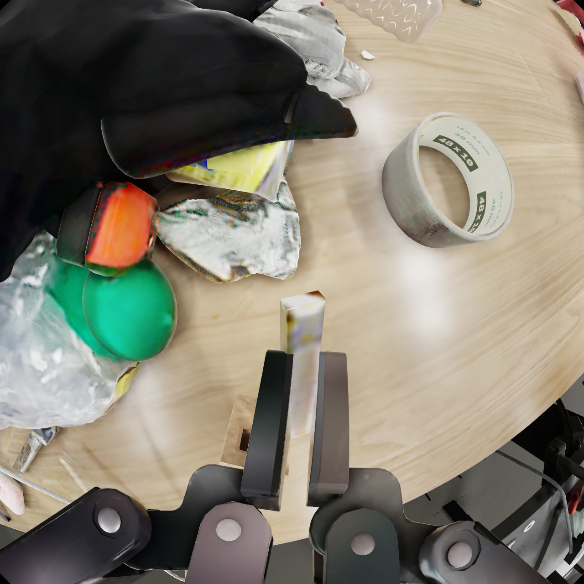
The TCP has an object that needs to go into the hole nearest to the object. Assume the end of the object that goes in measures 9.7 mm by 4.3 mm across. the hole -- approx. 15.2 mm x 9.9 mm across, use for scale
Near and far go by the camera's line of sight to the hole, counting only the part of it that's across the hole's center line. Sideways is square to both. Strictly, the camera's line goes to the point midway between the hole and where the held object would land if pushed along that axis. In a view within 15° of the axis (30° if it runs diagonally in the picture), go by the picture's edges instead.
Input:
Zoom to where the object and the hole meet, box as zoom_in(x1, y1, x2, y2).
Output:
zoom_in(180, 320, 370, 510)
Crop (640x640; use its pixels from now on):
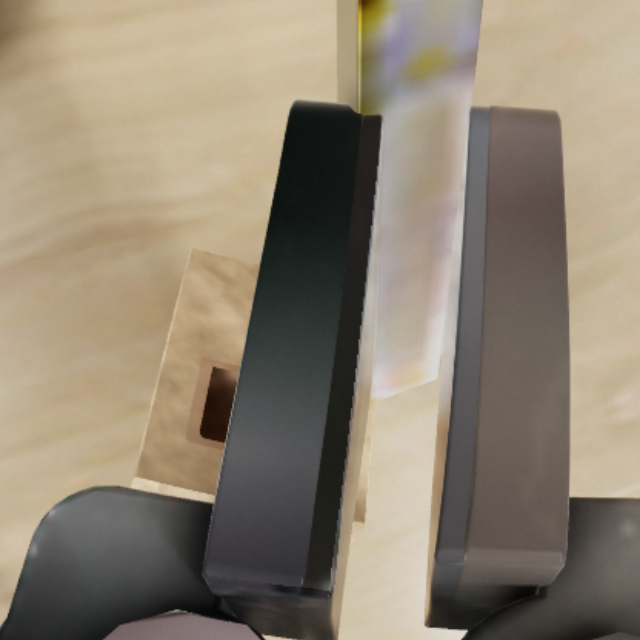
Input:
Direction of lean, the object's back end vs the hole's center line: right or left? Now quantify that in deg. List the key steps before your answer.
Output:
Leading end at [390, 381]
50 mm back along its center line: [403, 16]
If it were straight, that would be at [579, 36]
The difference has a component of 168.4 px left
At about 14.03 px/mm, that's 168.4 / 14.03 = 12.0 mm
Its back end leans asin(12.0 / 50) = 14° that way, so its leading end points right
So: 14 degrees left
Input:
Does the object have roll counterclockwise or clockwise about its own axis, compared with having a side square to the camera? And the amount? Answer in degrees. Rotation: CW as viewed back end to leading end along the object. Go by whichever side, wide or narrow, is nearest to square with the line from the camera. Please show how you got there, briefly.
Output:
Across its leading end, its midline runs from [348, 393] to [430, 368]
Square to the camera, that would run from [346, 379] to [433, 382]
So it's rolled about 23° counterclockwise
So: 23 degrees counterclockwise
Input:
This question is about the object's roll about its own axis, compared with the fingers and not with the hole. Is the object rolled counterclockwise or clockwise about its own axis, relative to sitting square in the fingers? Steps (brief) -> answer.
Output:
Across its leading end, its midline runs from [348, 393] to [430, 368]
Square in the fingers, that would run from [346, 378] to [433, 383]
So it's rolled about 25° counterclockwise
So: Counterclockwise
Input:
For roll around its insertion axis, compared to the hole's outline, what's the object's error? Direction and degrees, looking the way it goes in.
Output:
Counterclockwise 24°
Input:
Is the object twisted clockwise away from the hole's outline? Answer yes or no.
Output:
No
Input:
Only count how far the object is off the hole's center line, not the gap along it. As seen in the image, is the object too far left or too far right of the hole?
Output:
Too far right
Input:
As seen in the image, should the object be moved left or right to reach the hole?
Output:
Left
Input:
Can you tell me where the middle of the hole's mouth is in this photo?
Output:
[270, 415]
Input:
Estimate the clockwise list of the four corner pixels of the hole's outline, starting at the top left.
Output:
[212, 366], [337, 393], [330, 464], [198, 436]
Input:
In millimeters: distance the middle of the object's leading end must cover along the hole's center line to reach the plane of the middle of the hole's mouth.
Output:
13.3 mm
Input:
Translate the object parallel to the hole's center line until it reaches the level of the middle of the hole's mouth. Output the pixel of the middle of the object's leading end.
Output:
[358, 432]
